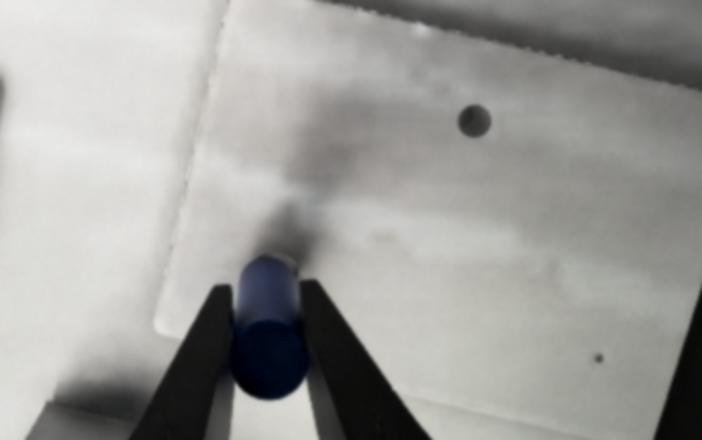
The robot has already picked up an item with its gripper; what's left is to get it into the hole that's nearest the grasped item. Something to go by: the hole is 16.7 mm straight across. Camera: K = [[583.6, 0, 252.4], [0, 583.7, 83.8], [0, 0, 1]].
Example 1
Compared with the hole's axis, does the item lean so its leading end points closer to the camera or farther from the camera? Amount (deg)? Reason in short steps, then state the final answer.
If it were straight, the item would be seen about 24° from end-on
It's seen about 17° from end-on
Its tail end leans 24 - 17 = 7° closer to the camera, so its leading end points farther from the camera
=> 7° farther
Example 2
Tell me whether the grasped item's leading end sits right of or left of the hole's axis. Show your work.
Leading end at [267, 284], hole at [274, 281]
Gap along the axis ≈ 2.5 mm
Pushed straight in, it lands at [267, 281]
Its miss has a component of 7.1 px left
Scale that way ≈ 3.47 px/mm
Offset = 7.1 / 3.47 = 2.0 mm
=> Left
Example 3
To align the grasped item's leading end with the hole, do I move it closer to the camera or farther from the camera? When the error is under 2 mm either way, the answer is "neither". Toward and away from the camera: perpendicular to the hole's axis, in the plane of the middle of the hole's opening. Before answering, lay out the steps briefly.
Leading end at [267, 284], hole at [274, 281]
Gap along the axis ≈ 2.5 mm
Pushed straight in, it lands at [267, 281]
Its miss has a component of 0.5 px closer to the camera
Scale that way ≈ 3.36 px/mm
Offset = 0.5 / 3.36 = 0.1 mm
=> neither
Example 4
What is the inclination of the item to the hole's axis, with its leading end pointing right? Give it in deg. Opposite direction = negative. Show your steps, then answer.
Leading end at [267, 284]
30 mm back along its center line: [267, 325]
If it were straight, that would be at [267, 339]
The difference has a component of 0.7 px right
At about 4.29 px/mm, that's 0.7 / 4.29 = 0.2 mm
Its tail end leans asin(0.2 / 30) = 0° that way
=> 0
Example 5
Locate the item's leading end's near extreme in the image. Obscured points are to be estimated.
[266, 256]
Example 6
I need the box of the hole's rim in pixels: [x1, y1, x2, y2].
[245, 253, 303, 309]
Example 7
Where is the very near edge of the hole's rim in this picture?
[273, 253]
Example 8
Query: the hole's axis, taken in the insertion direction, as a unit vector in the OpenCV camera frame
[0.02, -0.08, 1.00]
